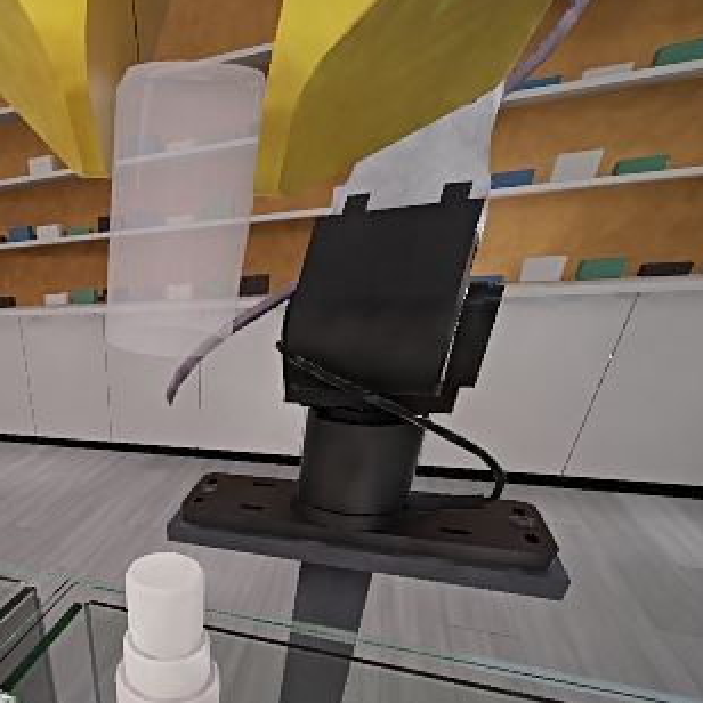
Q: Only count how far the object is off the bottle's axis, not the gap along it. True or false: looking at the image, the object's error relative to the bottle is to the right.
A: True
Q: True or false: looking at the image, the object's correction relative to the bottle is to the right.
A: False
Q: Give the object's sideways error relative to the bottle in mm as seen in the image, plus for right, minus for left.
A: +0.6 mm
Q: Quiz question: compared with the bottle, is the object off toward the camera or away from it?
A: Away from it
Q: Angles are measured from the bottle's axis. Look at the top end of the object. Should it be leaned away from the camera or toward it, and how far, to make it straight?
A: Away from the camera, 6 degrees
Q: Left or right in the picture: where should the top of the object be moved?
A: Left
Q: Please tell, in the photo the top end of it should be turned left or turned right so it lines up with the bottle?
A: left
